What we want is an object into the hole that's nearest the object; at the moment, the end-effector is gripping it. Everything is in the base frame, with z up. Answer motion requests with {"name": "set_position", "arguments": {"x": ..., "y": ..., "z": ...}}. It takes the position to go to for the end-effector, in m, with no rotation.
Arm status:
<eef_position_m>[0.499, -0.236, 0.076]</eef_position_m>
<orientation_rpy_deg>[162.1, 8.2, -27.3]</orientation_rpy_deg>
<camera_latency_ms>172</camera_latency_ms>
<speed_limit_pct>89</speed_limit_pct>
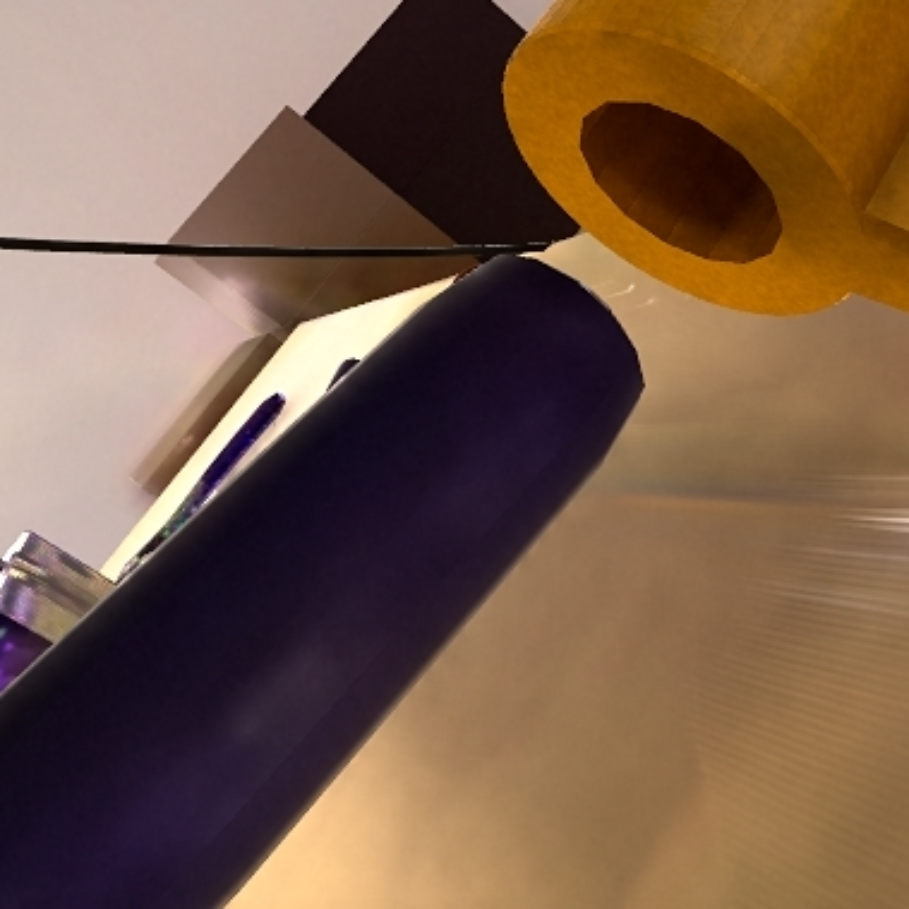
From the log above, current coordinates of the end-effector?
[0.499, -0.236, 0.076]
